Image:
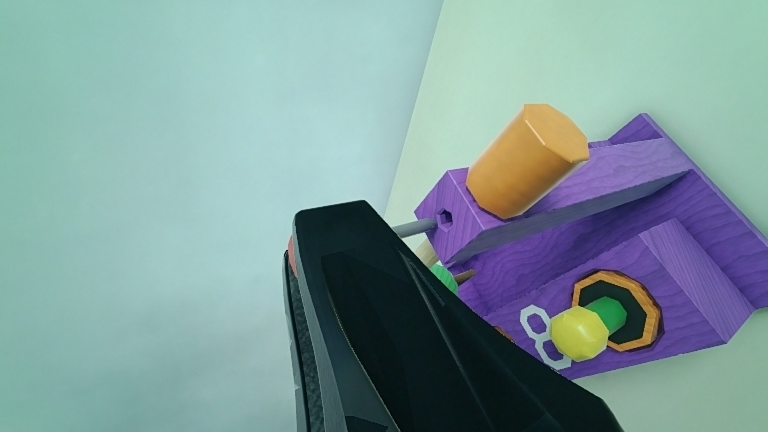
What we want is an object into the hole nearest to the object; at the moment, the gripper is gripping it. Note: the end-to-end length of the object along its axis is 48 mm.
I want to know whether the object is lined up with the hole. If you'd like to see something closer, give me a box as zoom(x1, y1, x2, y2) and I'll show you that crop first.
zoom(370, 170, 470, 270)
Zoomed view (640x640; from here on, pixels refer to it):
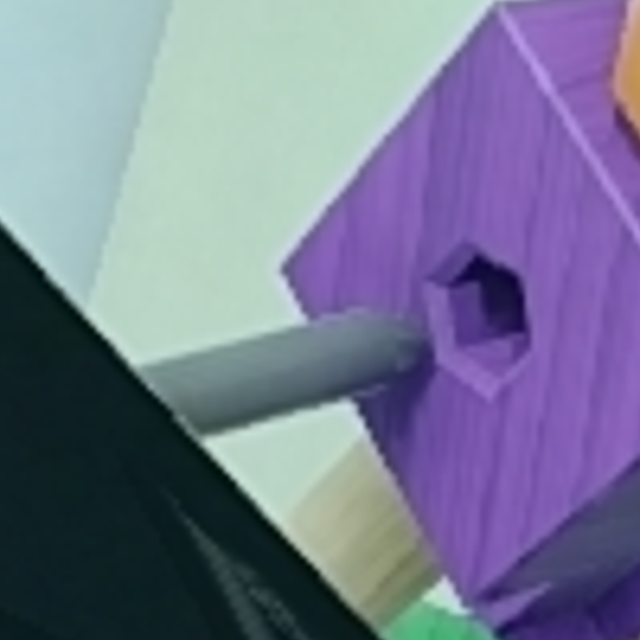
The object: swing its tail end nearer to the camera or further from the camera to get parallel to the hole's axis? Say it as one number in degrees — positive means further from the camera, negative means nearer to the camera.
-0.1
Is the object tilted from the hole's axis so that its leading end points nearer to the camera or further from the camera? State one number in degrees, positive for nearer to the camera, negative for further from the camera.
0.1
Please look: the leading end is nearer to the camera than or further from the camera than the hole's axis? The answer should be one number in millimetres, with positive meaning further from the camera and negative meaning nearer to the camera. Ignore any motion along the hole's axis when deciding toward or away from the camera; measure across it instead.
4.4
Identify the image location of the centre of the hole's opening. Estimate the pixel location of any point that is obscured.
[476, 320]
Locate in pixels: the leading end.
[415, 337]
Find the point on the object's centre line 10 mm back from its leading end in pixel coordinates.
[263, 378]
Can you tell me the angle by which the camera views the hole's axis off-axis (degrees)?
48.5°
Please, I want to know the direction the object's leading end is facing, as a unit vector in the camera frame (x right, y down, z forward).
[0.83, -0.19, 0.53]
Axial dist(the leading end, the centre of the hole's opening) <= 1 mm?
yes
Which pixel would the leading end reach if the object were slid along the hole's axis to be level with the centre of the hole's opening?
[422, 336]
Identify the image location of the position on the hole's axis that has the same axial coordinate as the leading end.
[469, 321]
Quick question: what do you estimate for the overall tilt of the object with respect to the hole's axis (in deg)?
0.6°
